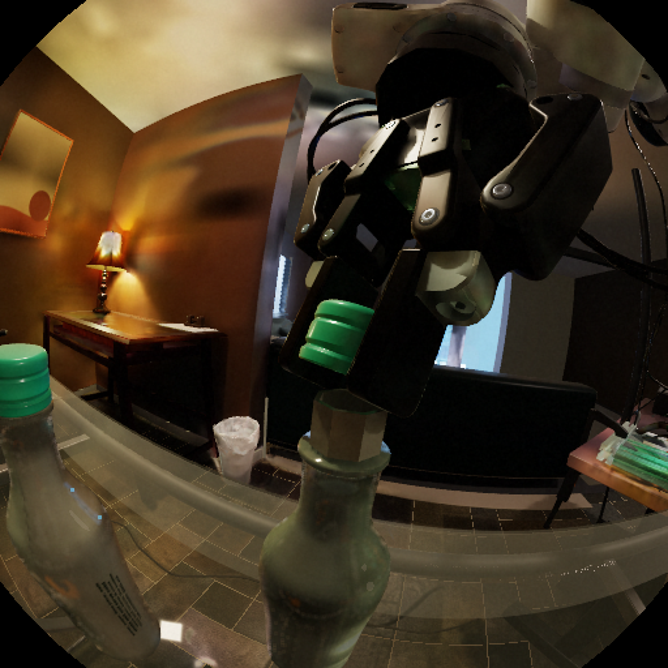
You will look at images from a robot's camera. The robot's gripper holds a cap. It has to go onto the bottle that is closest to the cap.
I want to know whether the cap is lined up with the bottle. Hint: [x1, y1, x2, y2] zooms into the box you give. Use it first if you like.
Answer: [250, 270, 410, 430]
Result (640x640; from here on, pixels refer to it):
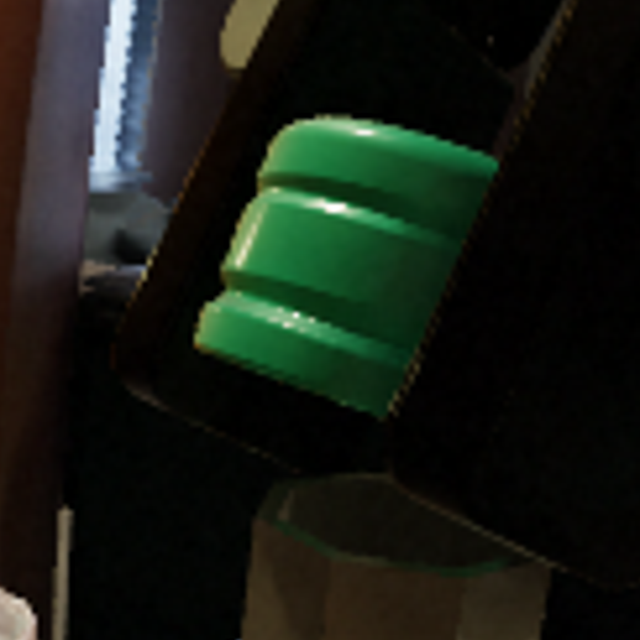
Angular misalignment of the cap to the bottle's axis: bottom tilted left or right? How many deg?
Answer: 13° left
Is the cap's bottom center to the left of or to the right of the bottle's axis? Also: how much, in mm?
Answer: 3.4 mm left
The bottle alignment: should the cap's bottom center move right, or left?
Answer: right
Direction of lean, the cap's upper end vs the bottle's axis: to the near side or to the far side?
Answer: far side
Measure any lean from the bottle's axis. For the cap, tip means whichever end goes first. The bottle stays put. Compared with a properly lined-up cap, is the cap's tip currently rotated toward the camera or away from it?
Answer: The tip is rotated 14° toward the camera.
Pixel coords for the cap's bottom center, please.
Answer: (371, 414)
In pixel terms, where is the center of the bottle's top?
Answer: (407, 519)
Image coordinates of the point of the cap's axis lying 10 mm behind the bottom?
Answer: (421, 277)
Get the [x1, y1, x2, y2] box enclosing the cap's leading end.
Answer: [191, 347, 552, 479]
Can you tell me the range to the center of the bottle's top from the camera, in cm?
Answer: 7.8 cm
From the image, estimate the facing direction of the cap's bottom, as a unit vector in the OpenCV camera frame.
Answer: [-0.35, 0.93, -0.13]
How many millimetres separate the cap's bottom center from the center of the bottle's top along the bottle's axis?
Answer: 6.5 mm
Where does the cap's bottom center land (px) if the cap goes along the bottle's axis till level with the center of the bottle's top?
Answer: (359, 504)
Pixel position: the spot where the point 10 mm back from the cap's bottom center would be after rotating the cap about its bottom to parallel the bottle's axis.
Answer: (389, 269)
